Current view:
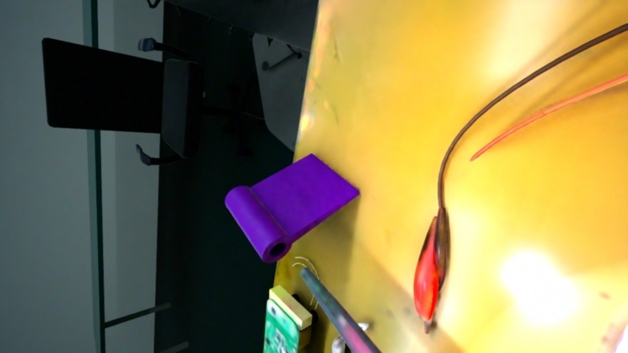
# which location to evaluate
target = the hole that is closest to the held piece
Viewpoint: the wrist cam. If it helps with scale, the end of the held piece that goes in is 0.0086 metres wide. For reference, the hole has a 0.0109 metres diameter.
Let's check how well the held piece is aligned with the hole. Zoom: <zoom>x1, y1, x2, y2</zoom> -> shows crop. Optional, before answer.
<zoom>220, 200, 340, 320</zoom>
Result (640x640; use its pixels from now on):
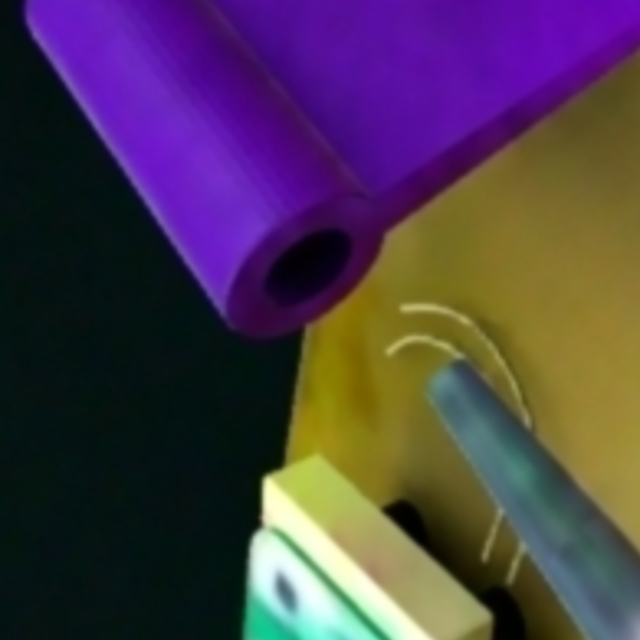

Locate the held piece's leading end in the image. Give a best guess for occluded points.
x=446, y=376

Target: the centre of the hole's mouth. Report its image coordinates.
x=308, y=268

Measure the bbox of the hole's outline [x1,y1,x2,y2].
[262, 228, 352, 308]

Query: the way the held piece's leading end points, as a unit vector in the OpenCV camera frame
[-0.61, -0.59, 0.53]

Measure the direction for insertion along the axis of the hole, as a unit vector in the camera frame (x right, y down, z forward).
[-0.59, -0.52, 0.62]

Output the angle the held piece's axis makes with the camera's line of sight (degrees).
71

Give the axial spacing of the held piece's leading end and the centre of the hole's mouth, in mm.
20.6

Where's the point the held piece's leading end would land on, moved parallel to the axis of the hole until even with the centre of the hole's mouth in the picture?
x=337, y=236

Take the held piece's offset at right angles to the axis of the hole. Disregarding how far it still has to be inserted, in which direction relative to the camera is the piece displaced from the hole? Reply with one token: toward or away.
toward

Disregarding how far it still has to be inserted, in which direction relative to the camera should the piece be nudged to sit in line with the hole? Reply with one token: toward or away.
away

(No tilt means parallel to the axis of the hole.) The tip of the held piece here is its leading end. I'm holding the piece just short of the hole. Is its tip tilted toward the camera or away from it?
Toward the camera.

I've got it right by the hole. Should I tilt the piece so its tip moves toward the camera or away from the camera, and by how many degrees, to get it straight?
Tip away from the camera, 7°

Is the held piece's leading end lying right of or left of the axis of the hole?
right

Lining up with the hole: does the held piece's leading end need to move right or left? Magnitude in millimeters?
4.4 mm left
